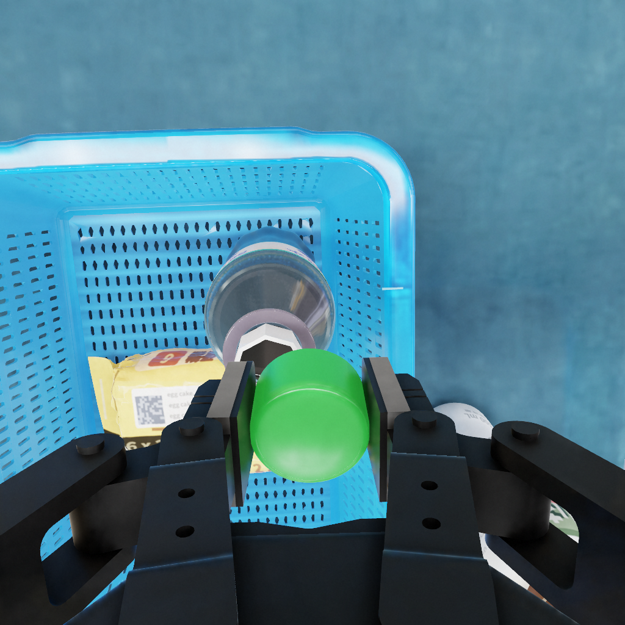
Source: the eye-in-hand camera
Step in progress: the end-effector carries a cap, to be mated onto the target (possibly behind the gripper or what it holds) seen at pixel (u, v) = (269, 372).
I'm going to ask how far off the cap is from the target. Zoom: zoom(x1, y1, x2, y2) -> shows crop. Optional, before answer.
zoom(180, 250, 400, 470)
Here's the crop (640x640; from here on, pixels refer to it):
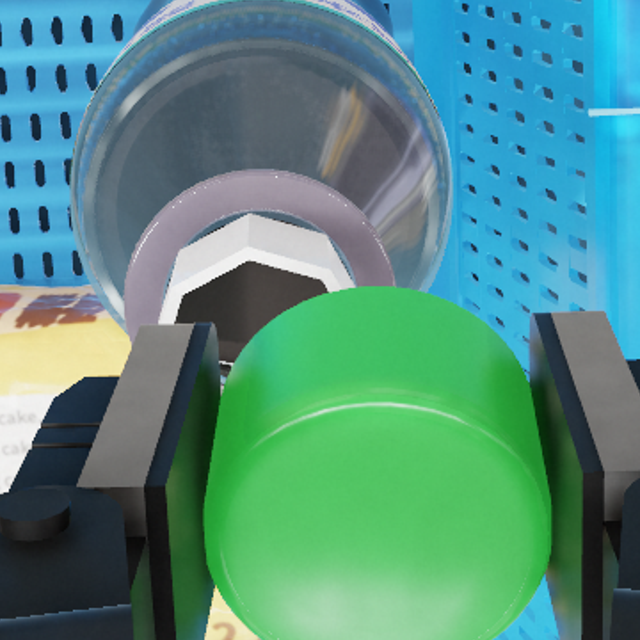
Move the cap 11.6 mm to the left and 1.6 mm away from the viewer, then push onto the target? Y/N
No. Tilt the cap's rear end 4 degrees to the right and 11 degrees toward the viewer, pivoting on its leading end. Then make that move, and slide it straight on.
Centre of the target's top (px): [260, 354]
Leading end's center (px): [376, 427]
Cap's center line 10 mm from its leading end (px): [377, 486]
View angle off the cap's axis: 32 degrees
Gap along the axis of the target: 29.6 mm
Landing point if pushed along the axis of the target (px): [360, 332]
